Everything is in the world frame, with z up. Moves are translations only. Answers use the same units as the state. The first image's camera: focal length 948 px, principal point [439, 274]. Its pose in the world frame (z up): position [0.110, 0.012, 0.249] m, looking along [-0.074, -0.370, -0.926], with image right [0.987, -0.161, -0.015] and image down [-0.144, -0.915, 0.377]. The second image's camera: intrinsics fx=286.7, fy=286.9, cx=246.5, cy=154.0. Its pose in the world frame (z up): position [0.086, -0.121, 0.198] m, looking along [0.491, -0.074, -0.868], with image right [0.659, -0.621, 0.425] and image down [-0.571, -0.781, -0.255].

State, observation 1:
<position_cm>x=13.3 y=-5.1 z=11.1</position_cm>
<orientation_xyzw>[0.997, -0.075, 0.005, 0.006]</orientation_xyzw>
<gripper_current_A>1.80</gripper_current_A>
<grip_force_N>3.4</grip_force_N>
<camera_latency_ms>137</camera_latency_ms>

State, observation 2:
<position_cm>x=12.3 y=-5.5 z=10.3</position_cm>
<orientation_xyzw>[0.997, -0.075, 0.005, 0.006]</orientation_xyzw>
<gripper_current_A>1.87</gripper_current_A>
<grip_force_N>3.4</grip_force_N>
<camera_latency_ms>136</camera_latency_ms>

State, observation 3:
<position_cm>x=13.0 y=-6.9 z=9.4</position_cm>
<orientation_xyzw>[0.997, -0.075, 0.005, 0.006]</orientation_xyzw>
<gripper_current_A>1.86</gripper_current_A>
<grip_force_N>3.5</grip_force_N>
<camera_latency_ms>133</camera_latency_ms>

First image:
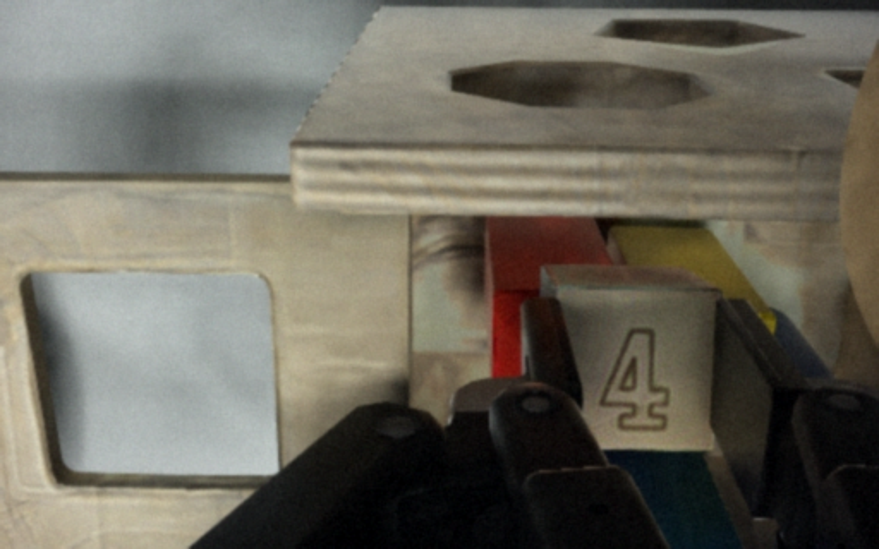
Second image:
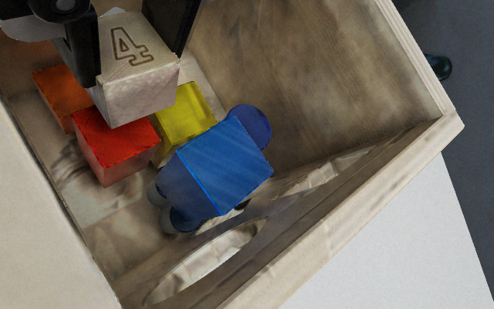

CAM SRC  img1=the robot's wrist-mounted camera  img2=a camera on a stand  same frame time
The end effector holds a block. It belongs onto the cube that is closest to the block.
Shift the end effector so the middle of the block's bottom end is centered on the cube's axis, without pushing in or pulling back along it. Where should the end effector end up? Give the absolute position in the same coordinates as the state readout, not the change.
x=12.0 y=-7.7 z=9.4

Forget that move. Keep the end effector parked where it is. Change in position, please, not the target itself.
x=0.0 y=0.0 z=0.0
